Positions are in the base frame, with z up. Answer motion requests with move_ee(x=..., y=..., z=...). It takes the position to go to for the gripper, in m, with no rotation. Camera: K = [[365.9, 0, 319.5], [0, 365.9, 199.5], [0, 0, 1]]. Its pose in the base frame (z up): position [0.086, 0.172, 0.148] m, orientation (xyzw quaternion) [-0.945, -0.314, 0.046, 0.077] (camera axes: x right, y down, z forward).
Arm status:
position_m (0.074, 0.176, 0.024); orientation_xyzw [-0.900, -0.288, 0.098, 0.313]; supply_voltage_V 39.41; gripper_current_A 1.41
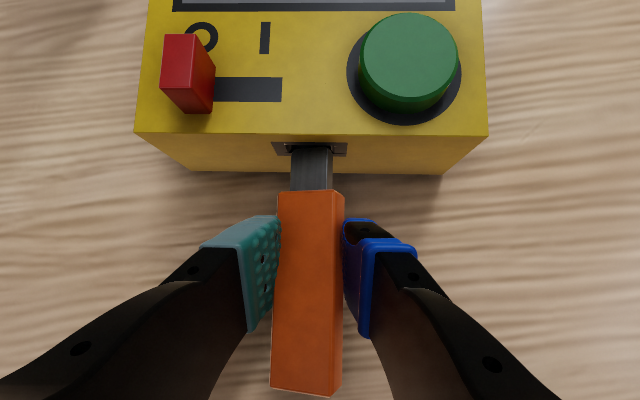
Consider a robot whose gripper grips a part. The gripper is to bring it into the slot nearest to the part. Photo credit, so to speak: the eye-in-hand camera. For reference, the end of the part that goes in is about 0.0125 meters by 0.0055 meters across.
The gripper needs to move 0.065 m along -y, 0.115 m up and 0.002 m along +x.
move_ee(x=0.076, y=0.111, z=0.139)
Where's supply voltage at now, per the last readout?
39.41 V
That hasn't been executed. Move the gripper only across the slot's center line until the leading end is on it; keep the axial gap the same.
move_ee(x=0.073, y=0.176, z=0.022)
